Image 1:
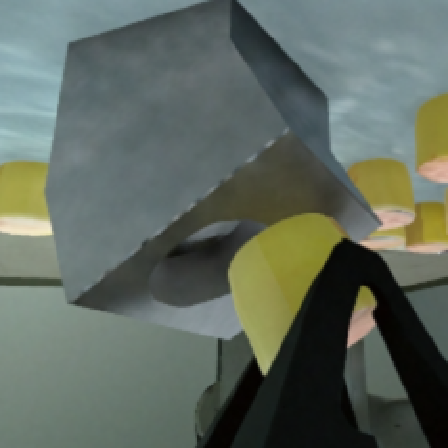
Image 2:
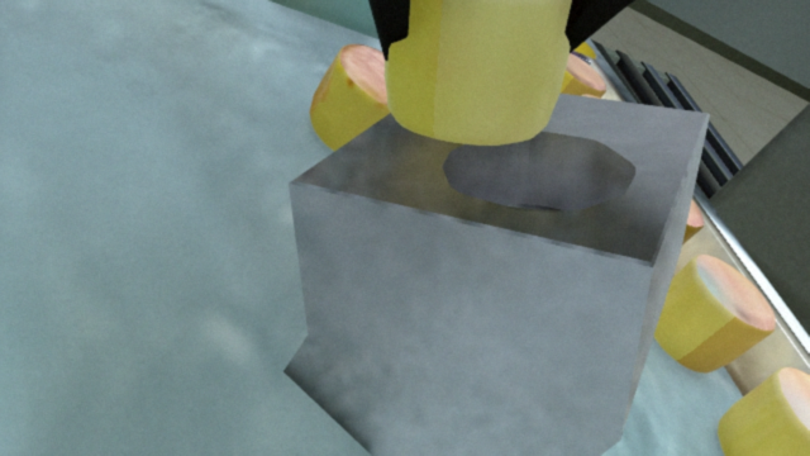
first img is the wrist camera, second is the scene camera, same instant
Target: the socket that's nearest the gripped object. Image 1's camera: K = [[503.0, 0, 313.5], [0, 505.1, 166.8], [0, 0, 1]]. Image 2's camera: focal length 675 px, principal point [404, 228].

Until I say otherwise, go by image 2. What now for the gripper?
Swing the gripped object's back end 5.2 degrees left and 4.9 degrees to the near side, pivoting on its leading end. Shift the gripped object 16 mm right and 12 mm to the near side. Then push it straight in.
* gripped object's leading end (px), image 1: [279, 244]
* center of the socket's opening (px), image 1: [214, 265]
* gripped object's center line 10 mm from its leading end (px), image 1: [294, 273]
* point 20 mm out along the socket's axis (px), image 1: [238, 323]
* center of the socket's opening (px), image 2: [537, 167]
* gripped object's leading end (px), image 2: [466, 124]
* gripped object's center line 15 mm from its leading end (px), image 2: [474, 58]
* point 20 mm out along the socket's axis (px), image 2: [544, 74]
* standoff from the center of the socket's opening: 4 mm
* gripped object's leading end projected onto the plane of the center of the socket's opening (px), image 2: [466, 141]
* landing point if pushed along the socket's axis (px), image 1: [274, 233]
